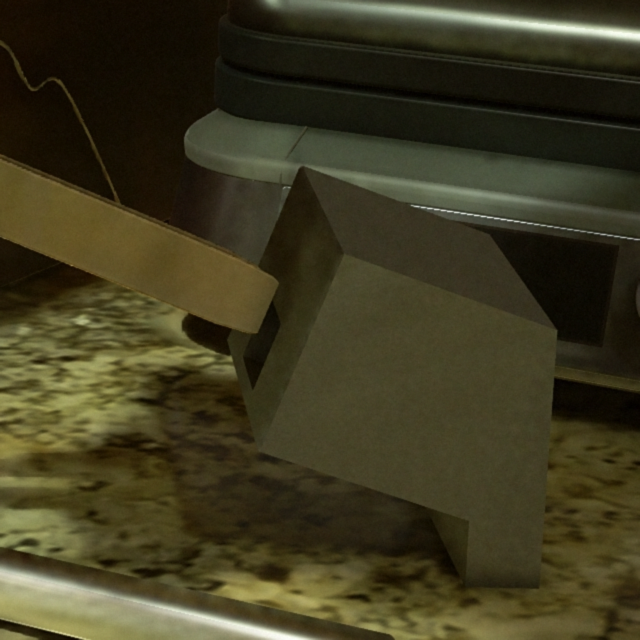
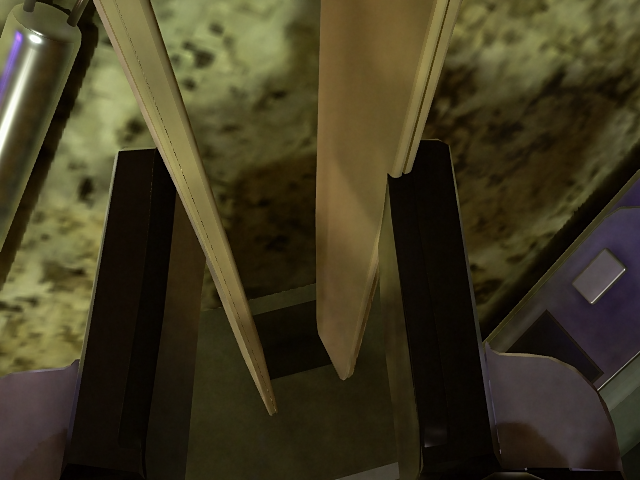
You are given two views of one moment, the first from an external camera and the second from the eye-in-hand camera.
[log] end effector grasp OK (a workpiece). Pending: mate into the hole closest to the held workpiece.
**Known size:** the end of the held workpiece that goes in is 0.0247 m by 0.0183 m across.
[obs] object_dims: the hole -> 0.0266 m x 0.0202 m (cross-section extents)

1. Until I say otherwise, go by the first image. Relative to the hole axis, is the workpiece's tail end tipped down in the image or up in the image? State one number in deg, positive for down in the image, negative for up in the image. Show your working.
Leading end at [258, 300]
50 mm back along its center line: [89, 231]
If it were straight, that would be at [84, 239]
The difference has a component of 9.8 px up in the image
At about 3.78 px/mm, that's 9.8 / 3.78 = 2.6 mm
Its tail end leans asin(2.6 / 50) = 3° that way, so its leading end points down in the image
Answer: -3
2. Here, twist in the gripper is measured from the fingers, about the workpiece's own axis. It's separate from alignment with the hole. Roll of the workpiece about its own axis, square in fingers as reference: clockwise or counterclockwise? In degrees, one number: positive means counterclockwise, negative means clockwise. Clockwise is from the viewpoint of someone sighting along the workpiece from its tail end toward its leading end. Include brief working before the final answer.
Across its leading end, its midline runs from [246, 327] to [270, 273]
Square in the fingers, that would run from [245, 323] to [271, 278]
So it's rolled about 25° counterclockwise
Answer: 25
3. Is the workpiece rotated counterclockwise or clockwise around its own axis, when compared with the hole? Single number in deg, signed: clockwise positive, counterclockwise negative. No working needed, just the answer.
-11
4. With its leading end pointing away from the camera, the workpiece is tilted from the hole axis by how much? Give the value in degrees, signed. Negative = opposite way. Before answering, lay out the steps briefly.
If it were straight, the workpiece would be seen about 77° from end-on
It's seen about 75° from end-on
Its tail end leans 77 - 75 = 2° toward the camera, so its leading end points away from the camera
Answer: 2
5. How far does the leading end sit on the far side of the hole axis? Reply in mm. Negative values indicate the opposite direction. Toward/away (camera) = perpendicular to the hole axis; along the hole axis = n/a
-4.7
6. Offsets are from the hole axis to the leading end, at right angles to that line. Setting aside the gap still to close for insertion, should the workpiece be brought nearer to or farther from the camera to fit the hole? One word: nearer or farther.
farther
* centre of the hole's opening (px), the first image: [261, 340]
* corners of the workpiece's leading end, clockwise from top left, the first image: [260, 266], [280, 280], [256, 335], [237, 320]
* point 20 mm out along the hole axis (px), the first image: [193, 317]
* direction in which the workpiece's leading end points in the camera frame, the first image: [0.89, 0.37, 0.28]
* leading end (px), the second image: [298, 371]
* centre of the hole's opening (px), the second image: [294, 338]
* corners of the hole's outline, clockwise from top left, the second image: [242, 318], [329, 296], [347, 359], [258, 383]
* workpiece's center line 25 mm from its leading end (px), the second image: [296, 353]
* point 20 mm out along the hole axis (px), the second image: [293, 317]
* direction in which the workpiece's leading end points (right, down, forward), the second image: [-0.01, 0.34, 0.94]
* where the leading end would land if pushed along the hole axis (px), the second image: [298, 375]
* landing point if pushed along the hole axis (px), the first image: [277, 307]
